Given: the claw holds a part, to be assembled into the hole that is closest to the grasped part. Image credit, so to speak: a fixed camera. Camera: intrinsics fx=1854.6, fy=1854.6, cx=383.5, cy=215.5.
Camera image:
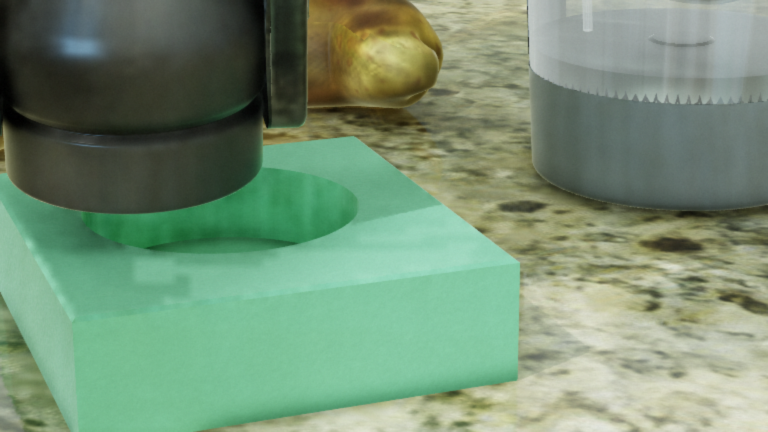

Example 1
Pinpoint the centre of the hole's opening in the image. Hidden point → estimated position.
(220, 206)
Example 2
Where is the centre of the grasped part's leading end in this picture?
(135, 165)
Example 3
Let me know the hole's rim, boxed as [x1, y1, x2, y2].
[81, 166, 359, 253]
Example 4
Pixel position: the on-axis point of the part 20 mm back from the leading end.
(131, 62)
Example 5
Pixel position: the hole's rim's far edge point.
(216, 166)
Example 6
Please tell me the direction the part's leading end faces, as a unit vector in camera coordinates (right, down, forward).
[-0.01, 0.92, 0.40]
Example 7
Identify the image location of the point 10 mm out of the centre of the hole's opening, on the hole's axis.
(218, 157)
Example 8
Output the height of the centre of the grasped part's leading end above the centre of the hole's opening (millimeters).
11.7 mm
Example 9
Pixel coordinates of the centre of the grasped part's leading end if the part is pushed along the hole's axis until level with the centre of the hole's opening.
(138, 225)
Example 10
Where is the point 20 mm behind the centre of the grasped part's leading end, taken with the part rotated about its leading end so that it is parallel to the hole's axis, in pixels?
(130, 59)
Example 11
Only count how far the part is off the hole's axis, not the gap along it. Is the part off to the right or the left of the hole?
It's off to the left.
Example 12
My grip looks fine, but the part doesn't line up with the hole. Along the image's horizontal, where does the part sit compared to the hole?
To the left of it.
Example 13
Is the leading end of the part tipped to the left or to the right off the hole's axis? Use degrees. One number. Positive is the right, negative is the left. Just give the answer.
-0.4
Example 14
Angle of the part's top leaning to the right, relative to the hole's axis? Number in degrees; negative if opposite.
0.4
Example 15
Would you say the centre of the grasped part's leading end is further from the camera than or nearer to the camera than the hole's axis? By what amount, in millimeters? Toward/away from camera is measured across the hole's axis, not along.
nearer, 9.0 mm
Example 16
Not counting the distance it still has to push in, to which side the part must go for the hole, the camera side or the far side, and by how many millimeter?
To the far side, 9.0 mm.
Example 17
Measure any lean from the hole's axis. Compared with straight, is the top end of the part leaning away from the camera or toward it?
Toward
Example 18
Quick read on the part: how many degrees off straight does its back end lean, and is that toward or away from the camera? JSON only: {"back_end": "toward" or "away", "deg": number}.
{"back_end": "toward", "deg": 5.0}
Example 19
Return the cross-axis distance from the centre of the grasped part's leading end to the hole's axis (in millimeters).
18.0 mm
